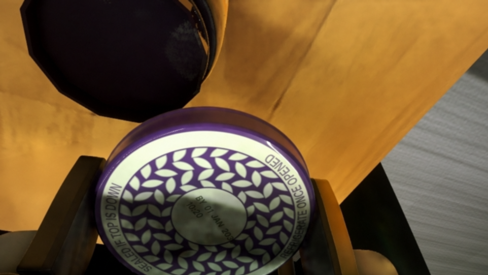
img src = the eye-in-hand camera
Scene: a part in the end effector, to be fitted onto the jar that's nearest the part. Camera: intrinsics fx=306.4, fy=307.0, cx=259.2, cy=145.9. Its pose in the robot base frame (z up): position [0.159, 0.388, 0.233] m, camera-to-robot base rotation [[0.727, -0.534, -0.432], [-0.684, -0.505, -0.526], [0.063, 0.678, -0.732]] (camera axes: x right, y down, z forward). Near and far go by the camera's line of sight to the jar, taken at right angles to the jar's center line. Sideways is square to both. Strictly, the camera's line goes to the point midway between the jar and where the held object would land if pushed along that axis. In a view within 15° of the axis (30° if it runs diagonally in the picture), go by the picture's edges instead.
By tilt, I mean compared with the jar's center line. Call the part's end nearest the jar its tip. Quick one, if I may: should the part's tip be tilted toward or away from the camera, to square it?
Toward
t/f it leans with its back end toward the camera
true
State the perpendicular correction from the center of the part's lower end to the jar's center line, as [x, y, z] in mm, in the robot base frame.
[-0.2, 44.1, 0.0]
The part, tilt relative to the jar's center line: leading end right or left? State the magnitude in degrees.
Right, 2°
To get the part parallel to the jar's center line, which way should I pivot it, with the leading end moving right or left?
Left
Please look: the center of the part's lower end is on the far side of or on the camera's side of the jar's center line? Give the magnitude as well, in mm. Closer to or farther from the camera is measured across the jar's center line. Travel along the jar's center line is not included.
Far side, 18 mm
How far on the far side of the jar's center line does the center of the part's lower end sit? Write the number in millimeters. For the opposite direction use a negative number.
18
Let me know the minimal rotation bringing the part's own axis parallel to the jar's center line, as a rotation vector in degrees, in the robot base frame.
[7, -11, 0]
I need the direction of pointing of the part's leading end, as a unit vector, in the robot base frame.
[-0.18, -0.13, -0.97]
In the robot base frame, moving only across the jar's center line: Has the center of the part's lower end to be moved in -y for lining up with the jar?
No
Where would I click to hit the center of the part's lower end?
(210, 200)
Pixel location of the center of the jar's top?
(119, 55)
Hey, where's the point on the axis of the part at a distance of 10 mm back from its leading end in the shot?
(209, 222)
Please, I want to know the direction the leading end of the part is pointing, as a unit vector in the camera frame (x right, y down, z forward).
[-0.11, -0.50, 0.86]
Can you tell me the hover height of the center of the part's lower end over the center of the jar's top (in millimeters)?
41 mm
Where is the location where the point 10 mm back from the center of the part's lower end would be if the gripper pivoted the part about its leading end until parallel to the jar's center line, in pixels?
(208, 226)
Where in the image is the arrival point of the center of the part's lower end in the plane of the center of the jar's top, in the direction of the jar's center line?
(215, 123)
